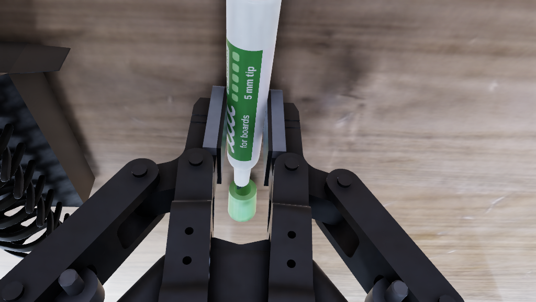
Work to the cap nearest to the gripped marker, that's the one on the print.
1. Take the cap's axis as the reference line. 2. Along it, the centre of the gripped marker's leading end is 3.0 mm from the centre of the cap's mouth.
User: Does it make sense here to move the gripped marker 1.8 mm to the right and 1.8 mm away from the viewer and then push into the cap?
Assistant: Yes. It's already straight, so go ahead.
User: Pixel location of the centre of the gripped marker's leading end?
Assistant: (239, 188)
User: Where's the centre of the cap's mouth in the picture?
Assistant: (242, 188)
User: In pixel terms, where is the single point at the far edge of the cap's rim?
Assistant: (243, 181)
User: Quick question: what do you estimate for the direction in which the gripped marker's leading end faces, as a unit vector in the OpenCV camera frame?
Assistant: [-0.09, 0.62, 0.78]
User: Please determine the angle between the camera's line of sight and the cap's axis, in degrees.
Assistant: 34
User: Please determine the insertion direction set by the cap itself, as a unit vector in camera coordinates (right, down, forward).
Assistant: [-0.07, 0.63, 0.77]
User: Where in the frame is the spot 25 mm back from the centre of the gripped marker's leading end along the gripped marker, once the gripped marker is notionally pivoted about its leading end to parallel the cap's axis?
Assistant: (240, 160)
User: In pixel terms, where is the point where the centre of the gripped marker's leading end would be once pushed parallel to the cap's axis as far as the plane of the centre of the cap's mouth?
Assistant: (239, 191)
